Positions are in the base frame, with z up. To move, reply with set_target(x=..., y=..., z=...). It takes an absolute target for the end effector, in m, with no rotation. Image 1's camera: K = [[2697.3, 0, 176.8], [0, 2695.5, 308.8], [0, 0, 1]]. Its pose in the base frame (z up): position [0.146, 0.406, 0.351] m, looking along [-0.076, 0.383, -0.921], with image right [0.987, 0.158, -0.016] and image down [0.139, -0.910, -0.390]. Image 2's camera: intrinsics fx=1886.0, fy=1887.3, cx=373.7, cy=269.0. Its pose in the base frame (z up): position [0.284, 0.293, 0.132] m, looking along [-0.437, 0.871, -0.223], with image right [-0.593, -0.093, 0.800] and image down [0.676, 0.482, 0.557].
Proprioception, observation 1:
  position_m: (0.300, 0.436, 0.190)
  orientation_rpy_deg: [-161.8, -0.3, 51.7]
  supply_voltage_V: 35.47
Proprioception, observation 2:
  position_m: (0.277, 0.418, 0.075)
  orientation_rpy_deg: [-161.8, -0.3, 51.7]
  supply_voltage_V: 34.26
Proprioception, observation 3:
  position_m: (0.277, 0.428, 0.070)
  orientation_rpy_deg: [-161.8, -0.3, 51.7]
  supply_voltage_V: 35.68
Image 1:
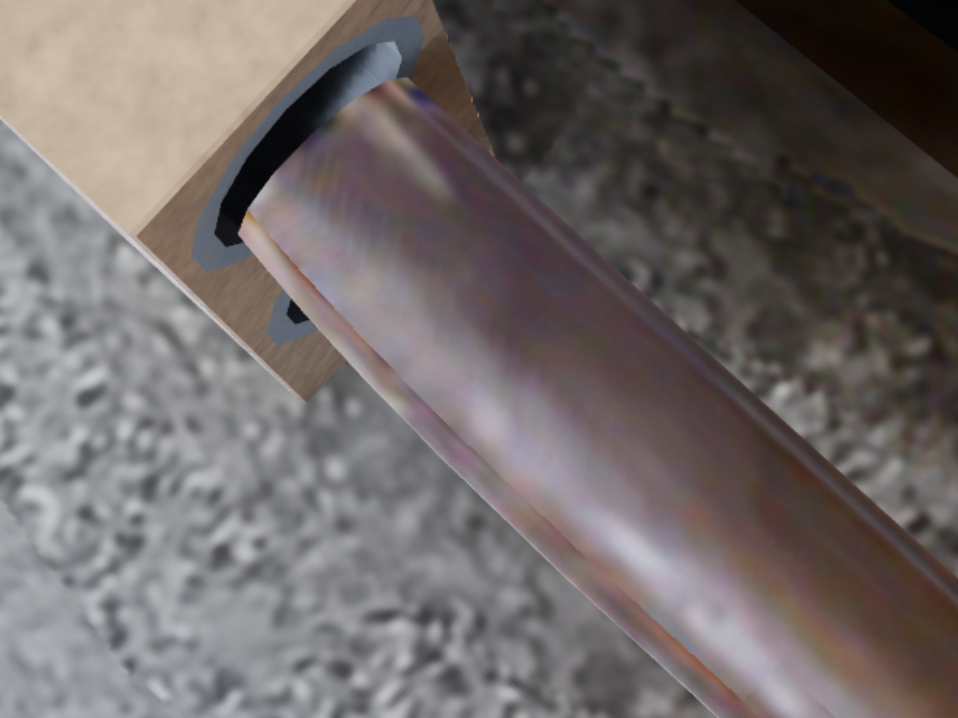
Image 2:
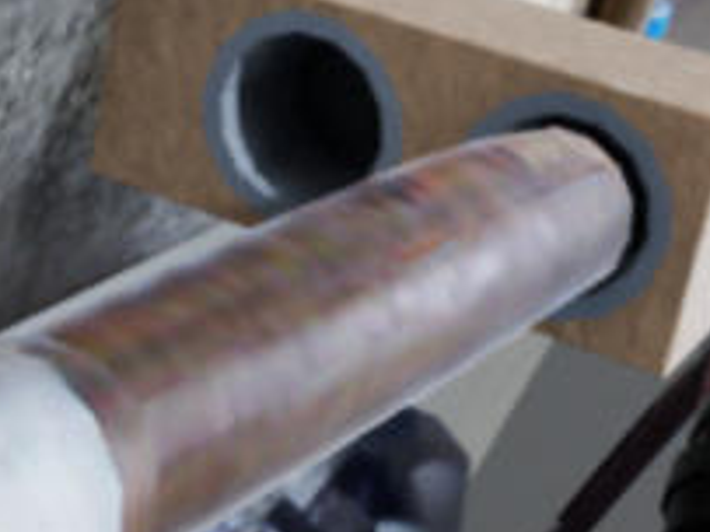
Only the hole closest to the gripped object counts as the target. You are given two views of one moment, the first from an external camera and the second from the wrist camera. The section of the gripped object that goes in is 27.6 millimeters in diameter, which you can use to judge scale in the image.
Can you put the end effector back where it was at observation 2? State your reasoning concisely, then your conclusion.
Now at (0.277, 0.428, 0.070)
Move by (0.000, -0.010, 0.005)
x: 0.277 + 0.000 = 0.277
y: 0.428 - 0.010 = 0.418
z: 0.070 + 0.005 = 0.075
=> set_target(x=0.277, y=0.418, z=0.075)
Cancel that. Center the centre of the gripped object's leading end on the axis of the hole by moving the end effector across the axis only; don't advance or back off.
set_target(x=0.277, y=0.428, z=0.070)
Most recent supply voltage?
35.68 V
